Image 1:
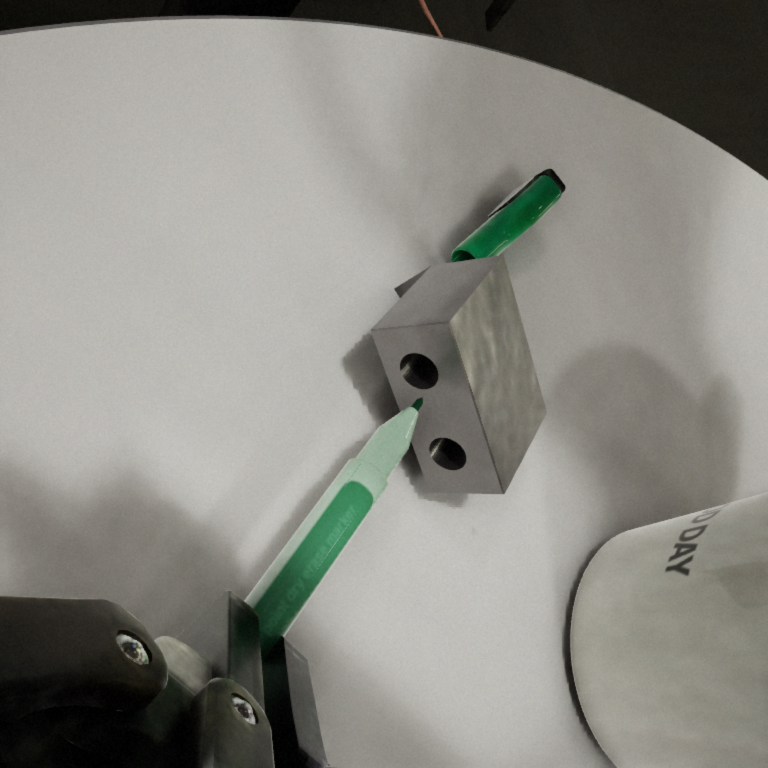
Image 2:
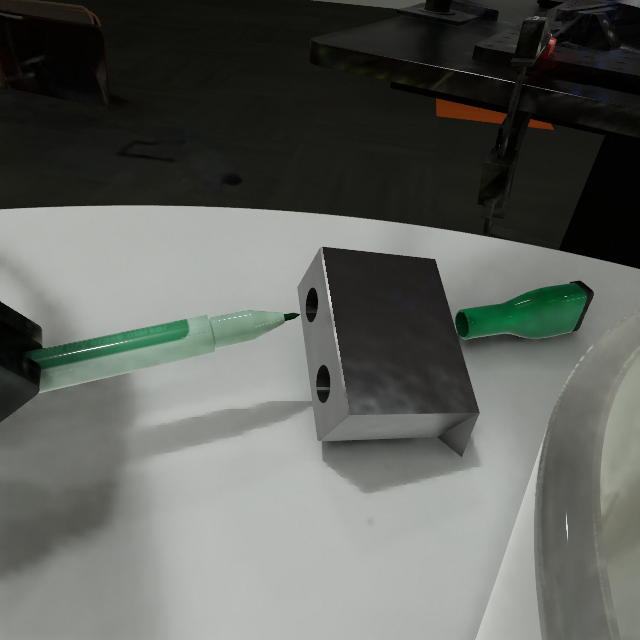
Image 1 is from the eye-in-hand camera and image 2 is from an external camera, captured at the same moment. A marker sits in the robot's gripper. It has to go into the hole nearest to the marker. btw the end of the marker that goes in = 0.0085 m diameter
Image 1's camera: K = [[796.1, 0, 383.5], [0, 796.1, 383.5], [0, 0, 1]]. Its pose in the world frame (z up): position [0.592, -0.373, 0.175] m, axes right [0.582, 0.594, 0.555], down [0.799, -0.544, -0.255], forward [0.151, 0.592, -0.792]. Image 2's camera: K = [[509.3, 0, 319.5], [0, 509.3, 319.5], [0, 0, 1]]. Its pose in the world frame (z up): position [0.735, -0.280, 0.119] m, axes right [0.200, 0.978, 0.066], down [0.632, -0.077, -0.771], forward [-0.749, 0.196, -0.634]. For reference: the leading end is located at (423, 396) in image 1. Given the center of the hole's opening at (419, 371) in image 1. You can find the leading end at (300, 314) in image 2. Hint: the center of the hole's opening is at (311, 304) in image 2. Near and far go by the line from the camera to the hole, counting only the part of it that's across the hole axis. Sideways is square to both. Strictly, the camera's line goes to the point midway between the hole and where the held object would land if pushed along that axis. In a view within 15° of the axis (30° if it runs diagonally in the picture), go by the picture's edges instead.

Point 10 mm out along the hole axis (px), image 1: (401, 393)
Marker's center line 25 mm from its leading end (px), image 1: (367, 474)
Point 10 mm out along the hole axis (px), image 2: (278, 302)
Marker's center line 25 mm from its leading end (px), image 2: (210, 333)
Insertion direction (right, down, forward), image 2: [0.93, 0.05, 0.36]
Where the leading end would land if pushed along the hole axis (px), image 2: (315, 315)
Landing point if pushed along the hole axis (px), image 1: (430, 386)
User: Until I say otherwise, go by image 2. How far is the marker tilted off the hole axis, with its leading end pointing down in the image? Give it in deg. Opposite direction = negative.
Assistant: -15.1
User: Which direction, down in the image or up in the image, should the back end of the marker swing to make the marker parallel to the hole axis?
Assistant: Up
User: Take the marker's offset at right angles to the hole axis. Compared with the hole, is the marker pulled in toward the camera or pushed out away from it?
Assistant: Pulled in
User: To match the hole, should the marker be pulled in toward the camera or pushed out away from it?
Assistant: Pushed out
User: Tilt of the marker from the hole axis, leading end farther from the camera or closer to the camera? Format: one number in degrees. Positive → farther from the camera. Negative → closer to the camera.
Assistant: -3.5
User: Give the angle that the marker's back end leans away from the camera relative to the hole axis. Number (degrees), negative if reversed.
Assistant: +3.5
